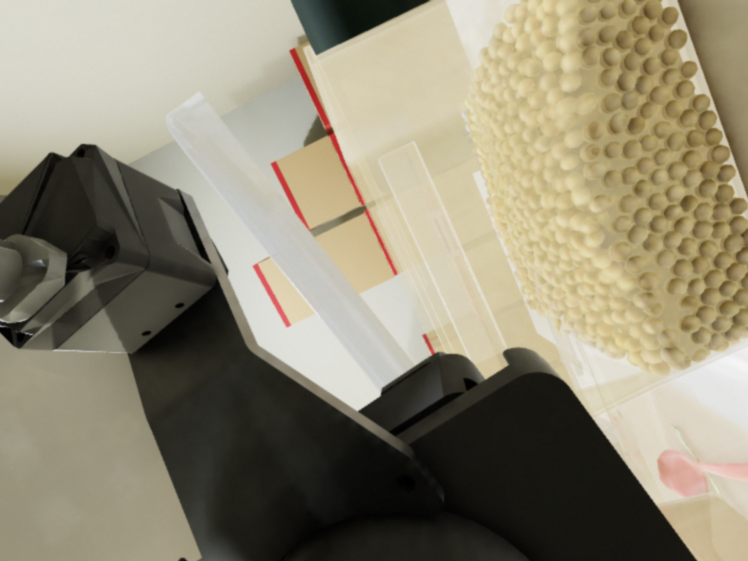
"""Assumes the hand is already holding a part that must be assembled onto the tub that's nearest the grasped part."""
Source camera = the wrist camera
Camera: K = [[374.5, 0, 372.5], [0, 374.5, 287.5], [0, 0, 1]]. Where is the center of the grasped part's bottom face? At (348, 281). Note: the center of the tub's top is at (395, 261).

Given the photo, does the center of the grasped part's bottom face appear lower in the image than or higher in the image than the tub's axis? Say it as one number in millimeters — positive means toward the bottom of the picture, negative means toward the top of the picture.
-2.2
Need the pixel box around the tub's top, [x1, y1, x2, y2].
[294, 24, 512, 494]
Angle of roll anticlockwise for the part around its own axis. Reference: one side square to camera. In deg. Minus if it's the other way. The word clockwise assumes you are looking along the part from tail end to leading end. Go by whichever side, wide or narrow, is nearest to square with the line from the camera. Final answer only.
-3
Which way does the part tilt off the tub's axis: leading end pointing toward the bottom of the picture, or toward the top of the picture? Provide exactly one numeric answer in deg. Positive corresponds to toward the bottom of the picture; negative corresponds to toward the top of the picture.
-13
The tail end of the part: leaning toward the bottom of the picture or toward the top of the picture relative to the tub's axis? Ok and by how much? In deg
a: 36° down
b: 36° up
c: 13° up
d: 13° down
d
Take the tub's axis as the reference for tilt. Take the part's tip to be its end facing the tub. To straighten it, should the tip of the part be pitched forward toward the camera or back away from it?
The tip should be pitched forward toward the camera.
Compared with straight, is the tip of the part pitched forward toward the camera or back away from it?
The tip is pitched back away from the camera.
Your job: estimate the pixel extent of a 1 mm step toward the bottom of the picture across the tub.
1.3
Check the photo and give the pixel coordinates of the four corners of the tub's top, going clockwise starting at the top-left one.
(294, 24), (512, 494), (430, 344), (345, 164)
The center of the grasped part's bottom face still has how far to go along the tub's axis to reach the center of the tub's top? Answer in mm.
38.9 mm
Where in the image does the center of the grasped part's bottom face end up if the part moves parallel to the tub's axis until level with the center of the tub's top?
(394, 259)
